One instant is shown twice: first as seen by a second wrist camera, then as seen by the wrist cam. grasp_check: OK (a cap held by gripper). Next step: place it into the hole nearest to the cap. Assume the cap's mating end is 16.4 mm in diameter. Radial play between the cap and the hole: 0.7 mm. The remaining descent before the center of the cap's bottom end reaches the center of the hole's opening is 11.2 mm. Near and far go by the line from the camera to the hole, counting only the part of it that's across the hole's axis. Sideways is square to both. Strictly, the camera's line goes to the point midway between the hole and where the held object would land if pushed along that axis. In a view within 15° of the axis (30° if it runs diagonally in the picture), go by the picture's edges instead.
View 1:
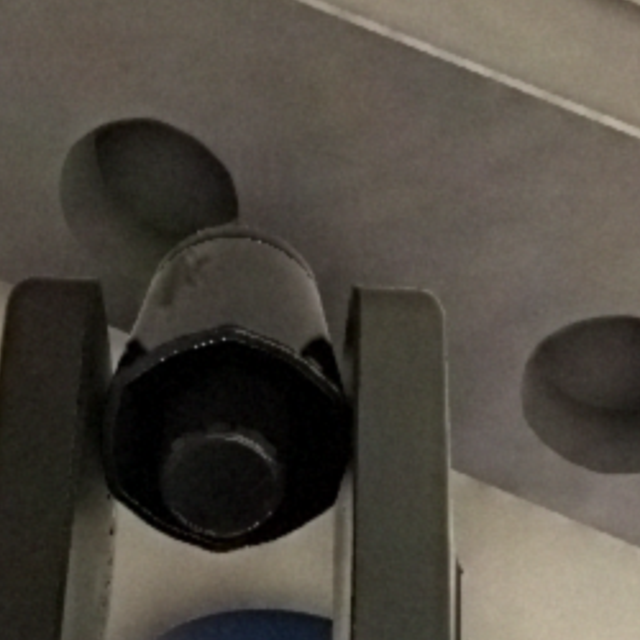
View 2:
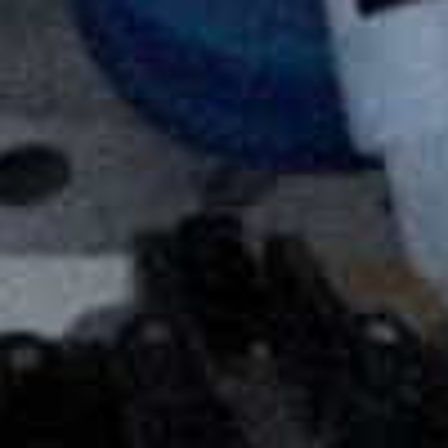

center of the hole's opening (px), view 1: [148, 203]
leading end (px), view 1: [234, 301]
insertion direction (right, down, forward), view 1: [0.22, -0.42, 0.88]
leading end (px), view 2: [207, 231]
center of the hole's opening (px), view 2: [240, 185]
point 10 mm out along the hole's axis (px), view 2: [256, 223]
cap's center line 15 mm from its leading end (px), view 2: [215, 300]
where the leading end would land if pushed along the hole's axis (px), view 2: [191, 188]
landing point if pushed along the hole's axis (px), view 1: [262, 238]

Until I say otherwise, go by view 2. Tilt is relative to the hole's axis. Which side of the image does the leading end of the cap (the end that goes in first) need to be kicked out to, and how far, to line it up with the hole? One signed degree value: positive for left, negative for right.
13°

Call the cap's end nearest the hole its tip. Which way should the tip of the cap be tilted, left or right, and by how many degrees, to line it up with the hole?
Left, 13 degrees

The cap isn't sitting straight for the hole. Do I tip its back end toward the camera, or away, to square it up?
Toward

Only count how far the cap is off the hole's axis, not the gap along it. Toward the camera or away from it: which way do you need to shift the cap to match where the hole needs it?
Away

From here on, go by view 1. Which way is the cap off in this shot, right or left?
It's off to the right.

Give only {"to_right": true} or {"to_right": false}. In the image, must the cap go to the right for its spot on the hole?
{"to_right": false}
